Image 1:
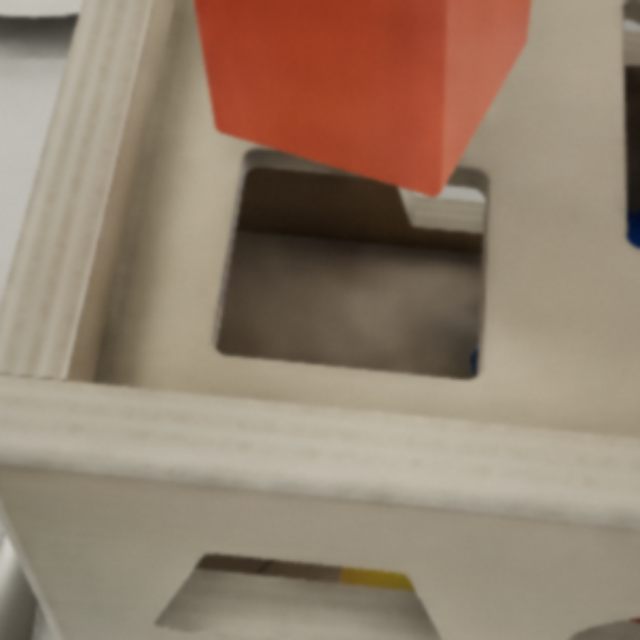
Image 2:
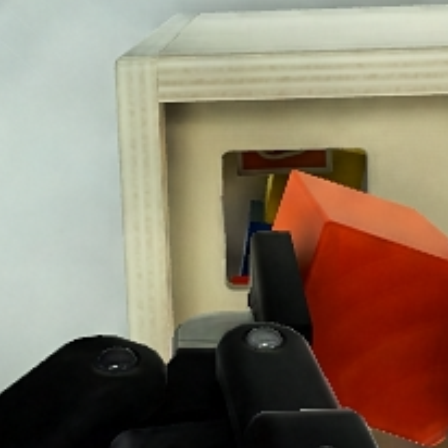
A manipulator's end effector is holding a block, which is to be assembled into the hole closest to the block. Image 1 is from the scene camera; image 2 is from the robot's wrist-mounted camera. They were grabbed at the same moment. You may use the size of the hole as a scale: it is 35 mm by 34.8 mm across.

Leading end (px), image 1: (373, 88)
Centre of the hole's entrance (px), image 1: (357, 257)
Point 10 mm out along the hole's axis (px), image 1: (361, 211)
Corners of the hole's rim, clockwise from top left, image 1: (245, 147), (490, 170), (482, 380), (210, 353)
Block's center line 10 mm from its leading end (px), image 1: (371, 22)
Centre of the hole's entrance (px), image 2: (295, 220)
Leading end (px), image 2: (333, 252)
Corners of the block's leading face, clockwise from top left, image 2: (291, 168), (418, 208), (375, 334), (249, 294)
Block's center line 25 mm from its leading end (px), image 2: (350, 280)
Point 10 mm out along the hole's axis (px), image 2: (296, 232)
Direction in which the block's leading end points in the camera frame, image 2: [0.00, -0.08, 1.00]
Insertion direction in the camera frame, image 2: [0.05, -0.17, 0.98]
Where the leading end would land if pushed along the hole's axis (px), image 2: (326, 220)
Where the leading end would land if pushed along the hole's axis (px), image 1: (362, 214)

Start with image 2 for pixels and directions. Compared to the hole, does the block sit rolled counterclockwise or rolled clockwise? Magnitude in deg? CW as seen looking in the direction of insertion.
20 deg clockwise

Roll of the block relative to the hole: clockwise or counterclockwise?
Clockwise

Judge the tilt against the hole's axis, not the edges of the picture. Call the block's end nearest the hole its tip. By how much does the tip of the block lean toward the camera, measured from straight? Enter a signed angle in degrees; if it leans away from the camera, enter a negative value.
-5°

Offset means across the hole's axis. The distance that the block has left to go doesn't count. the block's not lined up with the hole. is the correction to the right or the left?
to the left

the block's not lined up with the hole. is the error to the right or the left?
to the right

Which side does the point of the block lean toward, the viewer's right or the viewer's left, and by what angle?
The viewer's left, 4°

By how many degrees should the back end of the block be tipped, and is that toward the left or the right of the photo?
4°, toward the left.
